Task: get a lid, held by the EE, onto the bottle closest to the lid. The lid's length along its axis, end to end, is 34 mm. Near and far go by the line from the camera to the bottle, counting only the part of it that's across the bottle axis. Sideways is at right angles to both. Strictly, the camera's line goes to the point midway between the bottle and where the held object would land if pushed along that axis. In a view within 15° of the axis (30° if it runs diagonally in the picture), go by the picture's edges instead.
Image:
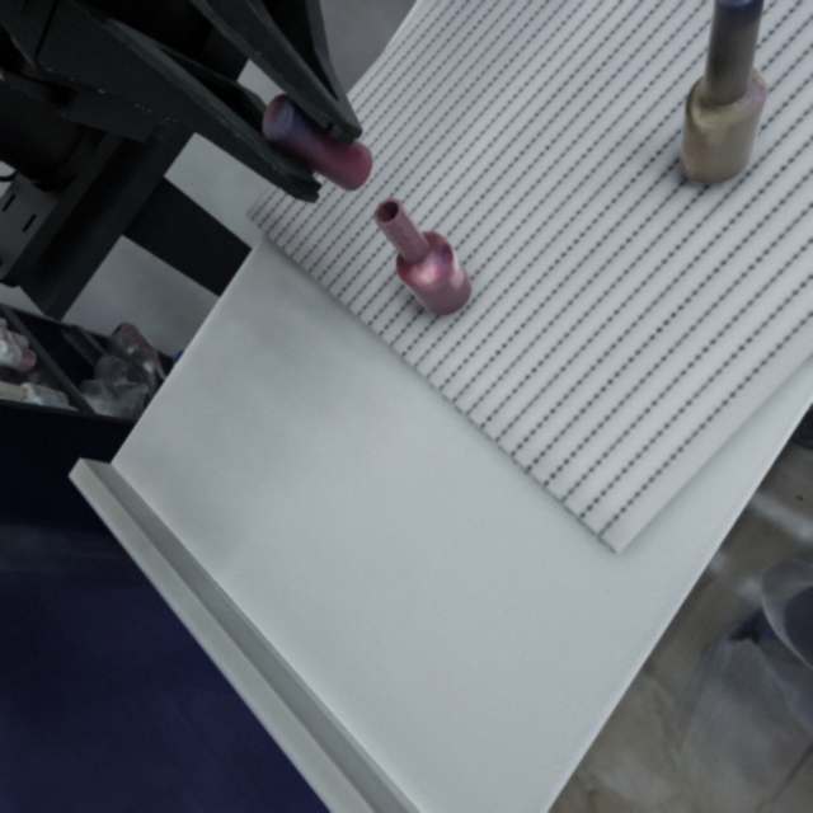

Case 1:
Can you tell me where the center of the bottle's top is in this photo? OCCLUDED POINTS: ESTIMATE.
(387, 211)
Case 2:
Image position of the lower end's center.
(356, 169)
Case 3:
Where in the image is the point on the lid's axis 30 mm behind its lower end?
(285, 123)
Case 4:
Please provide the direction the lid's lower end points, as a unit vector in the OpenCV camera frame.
[0.62, 0.09, 0.78]
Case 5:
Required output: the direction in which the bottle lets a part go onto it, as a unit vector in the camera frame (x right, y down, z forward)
[0.39, 0.27, 0.88]
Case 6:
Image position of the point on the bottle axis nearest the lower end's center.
(353, 164)
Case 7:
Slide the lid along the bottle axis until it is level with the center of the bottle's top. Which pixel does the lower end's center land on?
(390, 216)
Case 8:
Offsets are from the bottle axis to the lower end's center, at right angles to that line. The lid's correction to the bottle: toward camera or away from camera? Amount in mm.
Away from camera, 2.6 mm.
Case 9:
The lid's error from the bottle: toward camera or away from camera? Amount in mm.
Toward camera, 2.6 mm.
